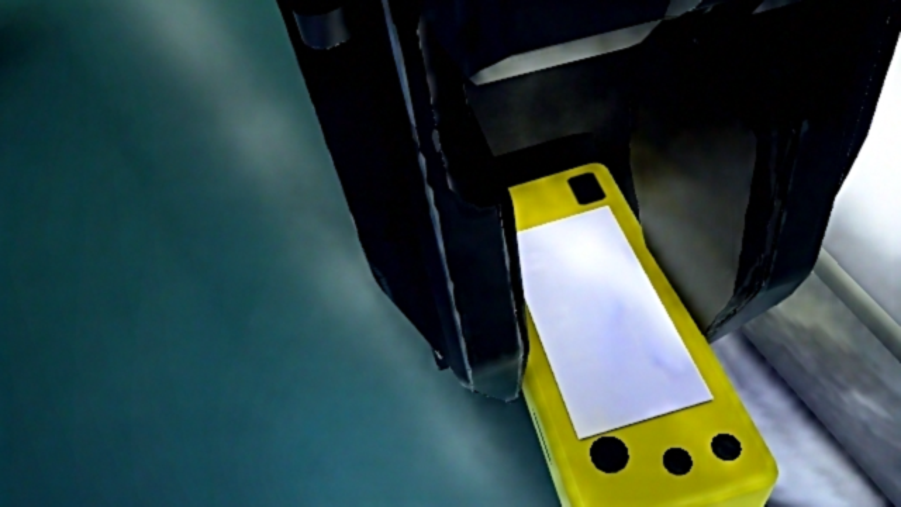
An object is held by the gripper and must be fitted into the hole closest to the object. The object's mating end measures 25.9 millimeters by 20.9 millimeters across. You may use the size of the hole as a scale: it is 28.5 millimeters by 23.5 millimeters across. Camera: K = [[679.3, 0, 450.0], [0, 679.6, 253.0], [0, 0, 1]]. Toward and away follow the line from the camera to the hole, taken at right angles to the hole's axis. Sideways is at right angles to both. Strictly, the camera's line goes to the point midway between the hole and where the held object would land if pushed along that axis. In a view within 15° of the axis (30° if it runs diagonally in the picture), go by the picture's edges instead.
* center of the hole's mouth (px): [525, 199]
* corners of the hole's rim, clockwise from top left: [440, 172], [595, 127], [598, 222], [463, 262]

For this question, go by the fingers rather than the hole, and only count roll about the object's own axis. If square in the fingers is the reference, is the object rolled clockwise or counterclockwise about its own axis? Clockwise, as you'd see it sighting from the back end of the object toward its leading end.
counterclockwise
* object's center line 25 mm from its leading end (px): [584, 318]
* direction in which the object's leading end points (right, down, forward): [-0.22, -0.73, 0.65]

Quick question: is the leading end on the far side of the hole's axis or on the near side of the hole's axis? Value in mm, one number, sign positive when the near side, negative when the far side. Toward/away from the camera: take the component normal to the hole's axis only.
-2.6

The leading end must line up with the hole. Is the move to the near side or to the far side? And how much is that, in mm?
near side, 2.6 mm

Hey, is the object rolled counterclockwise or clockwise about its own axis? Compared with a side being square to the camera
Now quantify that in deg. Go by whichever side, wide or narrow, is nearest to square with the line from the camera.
clockwise, 11 degrees

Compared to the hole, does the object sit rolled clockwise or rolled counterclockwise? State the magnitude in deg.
counterclockwise, 1 degree
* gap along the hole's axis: 2.4 mm
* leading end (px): [537, 213]
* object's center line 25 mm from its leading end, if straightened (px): [584, 311]
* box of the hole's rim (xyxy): [440, 127, 598, 262]

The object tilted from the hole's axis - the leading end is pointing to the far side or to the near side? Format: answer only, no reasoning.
near side

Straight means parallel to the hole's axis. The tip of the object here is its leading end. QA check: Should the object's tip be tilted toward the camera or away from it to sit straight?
The tip should be tilted 5° away from the camera.
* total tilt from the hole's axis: 5 degrees
